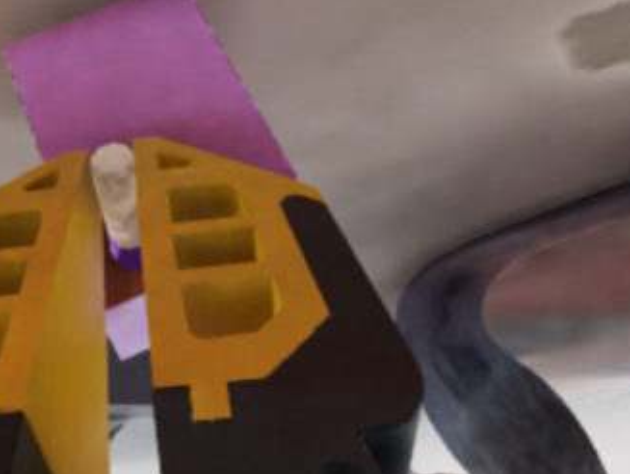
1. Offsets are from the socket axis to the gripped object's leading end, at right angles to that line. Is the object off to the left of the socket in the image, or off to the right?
It's off to the left.
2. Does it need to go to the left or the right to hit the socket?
right
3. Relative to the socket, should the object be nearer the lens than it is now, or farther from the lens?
Nearer
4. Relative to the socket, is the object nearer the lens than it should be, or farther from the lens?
Farther
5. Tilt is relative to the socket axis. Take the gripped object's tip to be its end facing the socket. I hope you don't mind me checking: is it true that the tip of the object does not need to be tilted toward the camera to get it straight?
Yes
